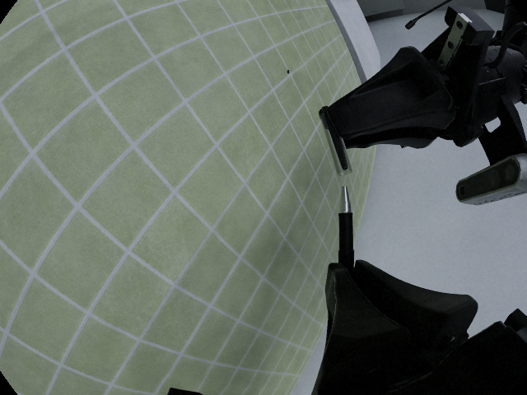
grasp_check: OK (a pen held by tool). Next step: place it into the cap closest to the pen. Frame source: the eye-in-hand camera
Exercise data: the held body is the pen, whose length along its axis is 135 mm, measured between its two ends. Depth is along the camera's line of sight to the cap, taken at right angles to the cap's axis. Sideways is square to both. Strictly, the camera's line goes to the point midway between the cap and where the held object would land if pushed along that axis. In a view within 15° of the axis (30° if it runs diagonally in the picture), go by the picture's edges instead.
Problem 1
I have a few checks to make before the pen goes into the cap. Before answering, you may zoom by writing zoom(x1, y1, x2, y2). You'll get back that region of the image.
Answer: zoom(280, 140, 380, 240)
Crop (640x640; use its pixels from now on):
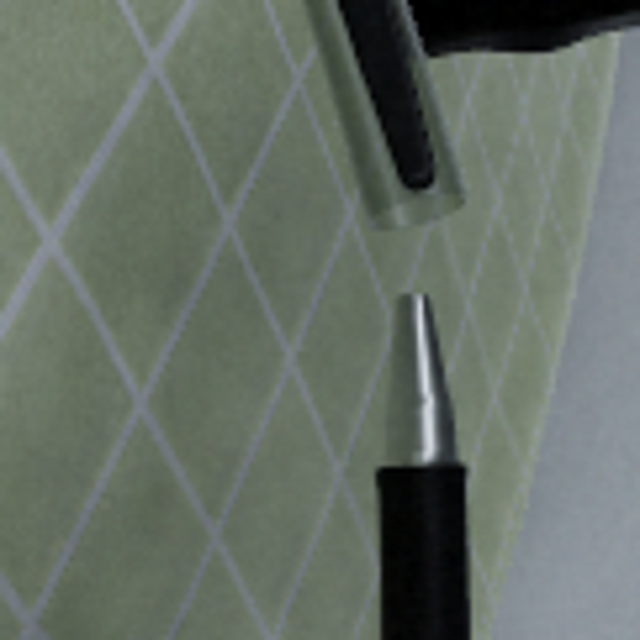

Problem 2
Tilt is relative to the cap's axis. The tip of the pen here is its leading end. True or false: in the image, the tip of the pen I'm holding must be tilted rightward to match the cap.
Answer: False

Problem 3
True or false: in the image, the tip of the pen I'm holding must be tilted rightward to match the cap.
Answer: False

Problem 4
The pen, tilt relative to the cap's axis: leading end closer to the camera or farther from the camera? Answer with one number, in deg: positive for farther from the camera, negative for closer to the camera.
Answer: -3
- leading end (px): (411, 295)
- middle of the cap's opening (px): (418, 212)
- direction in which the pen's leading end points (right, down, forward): [-0.02, -0.99, 0.10]
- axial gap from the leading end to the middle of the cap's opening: 7 mm
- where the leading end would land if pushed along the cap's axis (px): (392, 224)
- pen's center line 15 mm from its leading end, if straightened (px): (451, 456)
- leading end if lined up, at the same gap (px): (438, 284)
